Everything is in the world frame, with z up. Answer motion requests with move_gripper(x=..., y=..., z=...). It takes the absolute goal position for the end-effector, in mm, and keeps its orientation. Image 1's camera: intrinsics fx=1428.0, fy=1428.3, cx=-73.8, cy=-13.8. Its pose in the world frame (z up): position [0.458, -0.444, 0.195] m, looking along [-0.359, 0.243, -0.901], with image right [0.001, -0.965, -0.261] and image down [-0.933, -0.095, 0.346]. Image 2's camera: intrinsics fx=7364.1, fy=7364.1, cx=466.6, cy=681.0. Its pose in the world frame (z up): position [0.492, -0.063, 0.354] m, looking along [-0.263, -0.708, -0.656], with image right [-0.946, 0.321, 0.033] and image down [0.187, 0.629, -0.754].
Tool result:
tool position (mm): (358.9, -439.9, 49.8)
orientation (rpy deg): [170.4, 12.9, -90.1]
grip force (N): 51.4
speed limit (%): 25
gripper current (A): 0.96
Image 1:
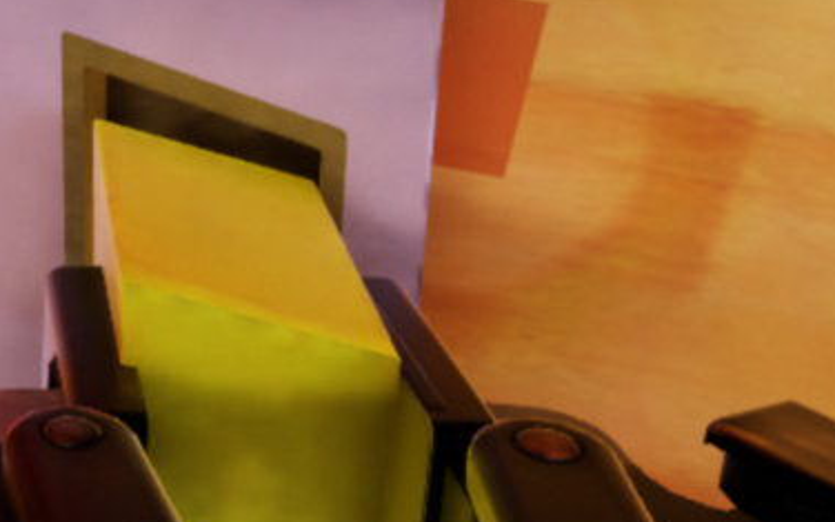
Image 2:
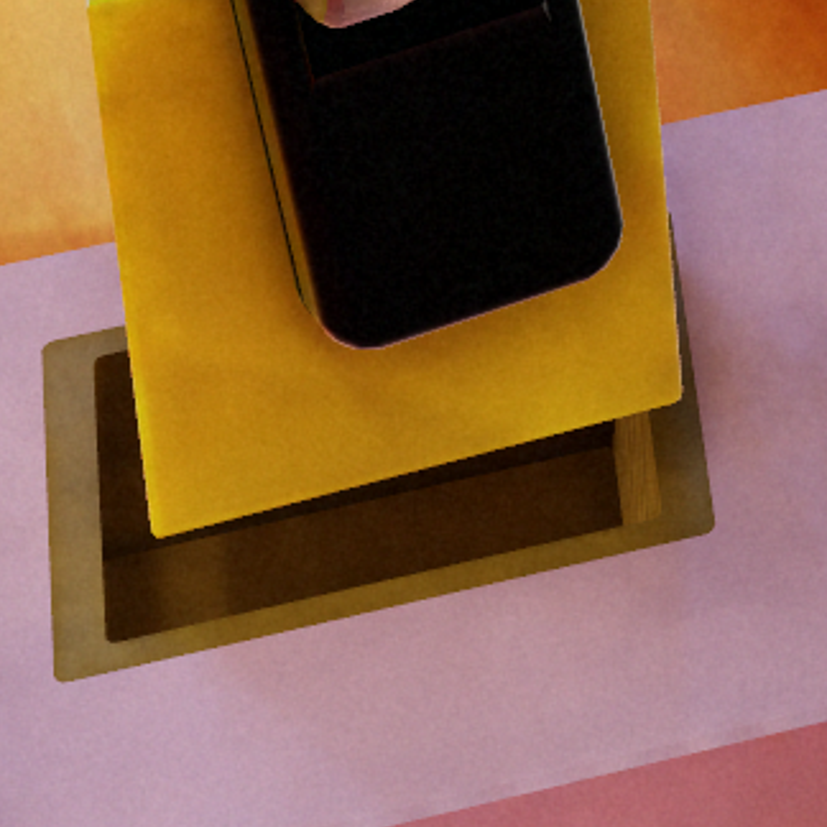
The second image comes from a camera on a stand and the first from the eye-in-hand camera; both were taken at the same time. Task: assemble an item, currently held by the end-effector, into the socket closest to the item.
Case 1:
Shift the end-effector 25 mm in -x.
move_gripper(x=333.9, y=-439.9, z=49.8)
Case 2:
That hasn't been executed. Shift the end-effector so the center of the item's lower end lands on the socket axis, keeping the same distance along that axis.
move_gripper(x=361.8, y=-439.0, z=49.8)
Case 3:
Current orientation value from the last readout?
[170.4, 12.9, -90.1]
